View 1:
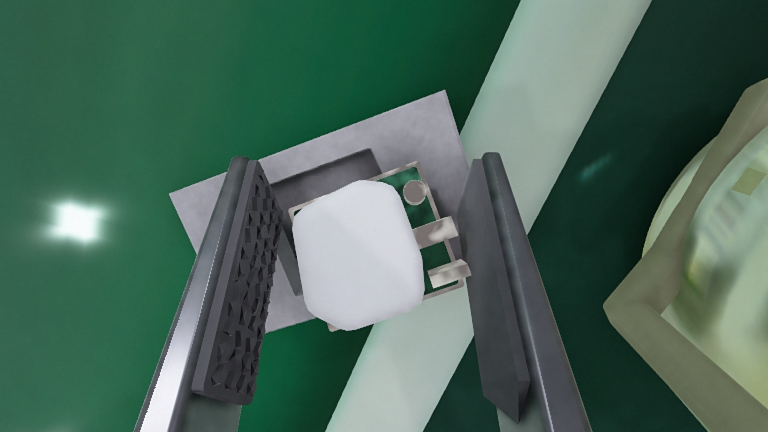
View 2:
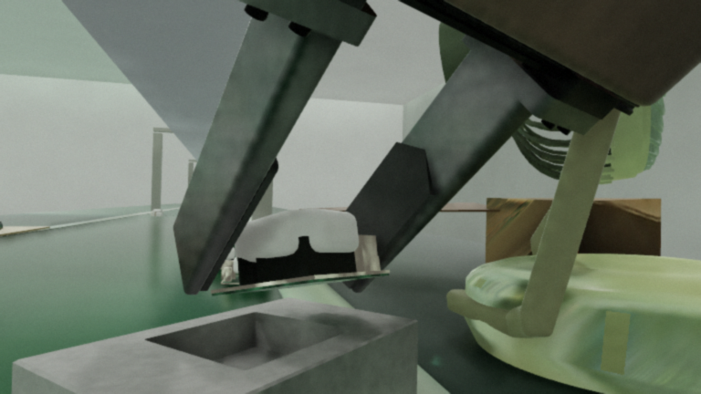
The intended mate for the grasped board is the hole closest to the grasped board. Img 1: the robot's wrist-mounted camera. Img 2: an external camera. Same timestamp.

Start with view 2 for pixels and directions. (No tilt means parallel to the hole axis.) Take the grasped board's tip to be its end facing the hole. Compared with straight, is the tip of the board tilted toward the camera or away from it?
The tip is tilted 11° toward the camera.
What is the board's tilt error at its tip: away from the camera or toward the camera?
The tip is off by 11° toward the camera.
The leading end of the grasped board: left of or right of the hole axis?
Right
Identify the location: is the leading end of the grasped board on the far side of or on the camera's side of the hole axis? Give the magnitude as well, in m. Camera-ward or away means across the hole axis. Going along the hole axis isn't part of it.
0.0053 m to the far side
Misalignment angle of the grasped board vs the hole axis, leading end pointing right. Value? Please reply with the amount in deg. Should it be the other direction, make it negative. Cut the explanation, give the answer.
7
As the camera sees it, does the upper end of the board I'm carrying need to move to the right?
Yes
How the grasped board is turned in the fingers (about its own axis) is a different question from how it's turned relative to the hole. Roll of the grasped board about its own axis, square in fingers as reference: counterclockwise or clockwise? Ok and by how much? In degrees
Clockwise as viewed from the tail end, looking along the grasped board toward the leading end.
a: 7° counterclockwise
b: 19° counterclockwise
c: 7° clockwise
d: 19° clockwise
b
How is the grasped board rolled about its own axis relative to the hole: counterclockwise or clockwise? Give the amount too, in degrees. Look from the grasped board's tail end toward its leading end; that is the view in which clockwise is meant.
1° counterclockwise
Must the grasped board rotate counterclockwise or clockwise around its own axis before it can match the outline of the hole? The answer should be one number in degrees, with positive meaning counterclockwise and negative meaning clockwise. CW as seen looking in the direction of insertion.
-1
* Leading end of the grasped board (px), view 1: [377, 245]
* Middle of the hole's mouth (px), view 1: [333, 225]
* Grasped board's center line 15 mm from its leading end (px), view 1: [371, 249]
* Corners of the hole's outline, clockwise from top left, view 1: [250, 190], [375, 145], [415, 259], [295, 296]
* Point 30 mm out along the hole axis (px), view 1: [306, 252]
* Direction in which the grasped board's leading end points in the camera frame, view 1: [0.08, 0.02, 1.00]
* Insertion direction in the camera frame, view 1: [0.08, -0.20, 0.98]
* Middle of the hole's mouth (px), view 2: [253, 334]
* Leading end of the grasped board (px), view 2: [306, 284]
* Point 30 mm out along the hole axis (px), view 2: [255, 231]
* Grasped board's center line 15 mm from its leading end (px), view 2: [301, 236]
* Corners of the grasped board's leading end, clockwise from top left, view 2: [209, 296], [313, 282], [393, 274], [301, 286]
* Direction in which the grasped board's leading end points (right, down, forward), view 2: [0.12, 0.98, -0.19]
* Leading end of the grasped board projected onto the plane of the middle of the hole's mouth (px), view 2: [305, 328]
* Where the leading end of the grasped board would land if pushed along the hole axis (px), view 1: [381, 233]
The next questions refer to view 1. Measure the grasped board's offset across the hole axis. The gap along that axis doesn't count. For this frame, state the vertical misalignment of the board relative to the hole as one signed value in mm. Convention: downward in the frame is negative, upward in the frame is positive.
-2.7 mm
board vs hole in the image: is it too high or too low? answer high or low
low
